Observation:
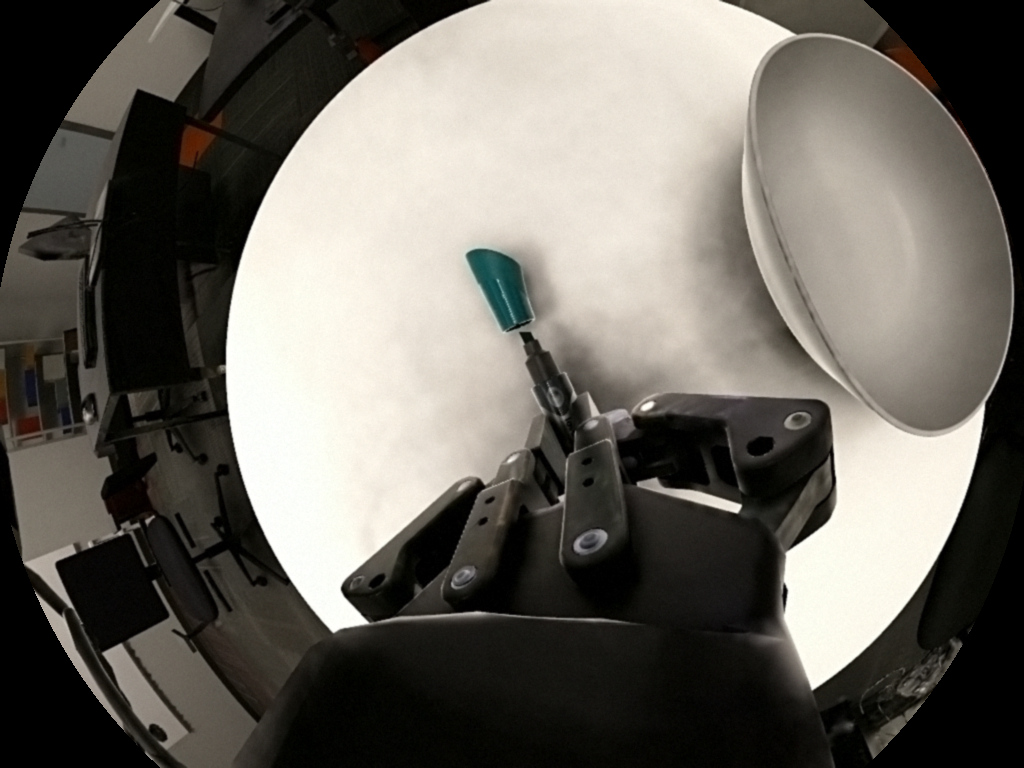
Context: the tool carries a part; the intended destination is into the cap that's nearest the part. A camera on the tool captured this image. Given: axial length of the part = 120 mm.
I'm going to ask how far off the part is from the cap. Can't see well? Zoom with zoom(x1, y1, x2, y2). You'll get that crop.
zoom(470, 310, 580, 420)
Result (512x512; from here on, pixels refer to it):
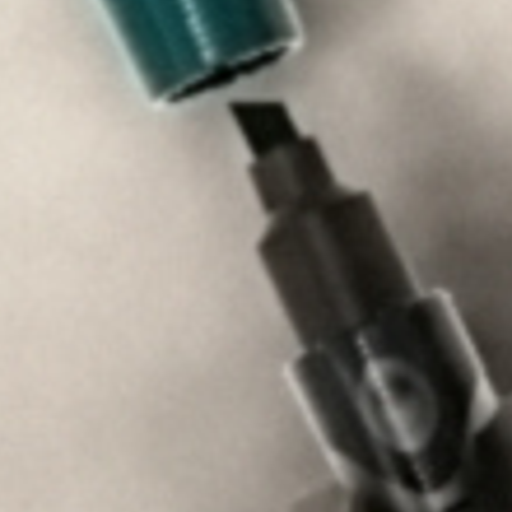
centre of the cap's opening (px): (227, 74)
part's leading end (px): (244, 98)
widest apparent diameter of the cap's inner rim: 141 px
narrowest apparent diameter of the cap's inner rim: 16 px
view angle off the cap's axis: 83.3°
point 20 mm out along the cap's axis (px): (310, 264)
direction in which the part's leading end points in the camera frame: [-0.42, -0.90, 0.08]
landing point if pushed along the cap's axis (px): (230, 67)
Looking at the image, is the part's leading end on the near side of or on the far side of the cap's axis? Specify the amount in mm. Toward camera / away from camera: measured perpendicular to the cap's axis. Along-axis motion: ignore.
Unclear from this view: somewhere between 15.0 mm to the near side and 2.0 mm to the far side. A closer look or another angle would help.
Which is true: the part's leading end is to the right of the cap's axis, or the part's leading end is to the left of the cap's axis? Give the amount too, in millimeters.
right, 0.5 mm
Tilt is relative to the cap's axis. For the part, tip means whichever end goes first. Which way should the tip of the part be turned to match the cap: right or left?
Right
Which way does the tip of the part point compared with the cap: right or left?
Left
